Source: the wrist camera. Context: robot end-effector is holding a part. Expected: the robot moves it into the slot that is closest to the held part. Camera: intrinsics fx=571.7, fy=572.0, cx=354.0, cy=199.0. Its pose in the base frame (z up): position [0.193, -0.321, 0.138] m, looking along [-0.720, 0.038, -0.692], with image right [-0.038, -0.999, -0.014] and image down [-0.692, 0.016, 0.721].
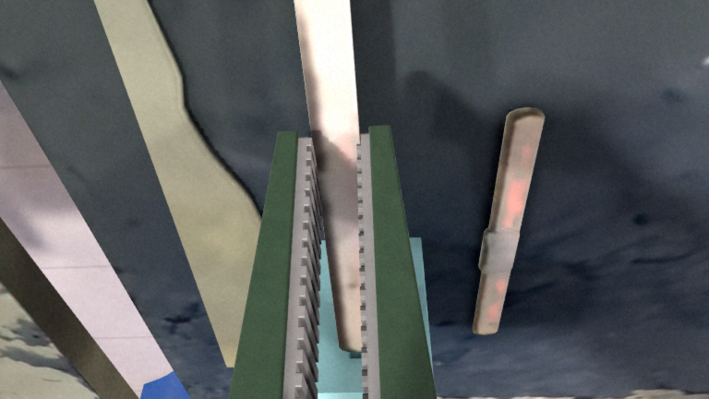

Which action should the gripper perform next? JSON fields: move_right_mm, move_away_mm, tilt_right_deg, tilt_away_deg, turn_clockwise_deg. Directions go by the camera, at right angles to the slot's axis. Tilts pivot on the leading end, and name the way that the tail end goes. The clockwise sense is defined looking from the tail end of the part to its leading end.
{"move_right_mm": 3.2, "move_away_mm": -0.6, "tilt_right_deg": 0, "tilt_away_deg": -11, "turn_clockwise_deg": 3}
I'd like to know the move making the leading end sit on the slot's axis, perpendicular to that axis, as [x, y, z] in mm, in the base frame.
[0.1, -3.2, 0.2]
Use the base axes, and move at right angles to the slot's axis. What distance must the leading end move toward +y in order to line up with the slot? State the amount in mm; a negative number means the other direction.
-3
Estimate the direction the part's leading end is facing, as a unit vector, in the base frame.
[-0.98, -0.03, 0.18]
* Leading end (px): (357, 350)
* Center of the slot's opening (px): (367, 354)
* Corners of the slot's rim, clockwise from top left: (348, 350), (387, 349), (388, 357), (347, 358)
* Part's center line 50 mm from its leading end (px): (344, 226)
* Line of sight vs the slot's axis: 29 deg
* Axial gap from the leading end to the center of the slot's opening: 2 mm
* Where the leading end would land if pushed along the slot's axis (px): (357, 353)
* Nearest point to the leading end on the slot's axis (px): (367, 351)
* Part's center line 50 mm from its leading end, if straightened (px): (345, 251)
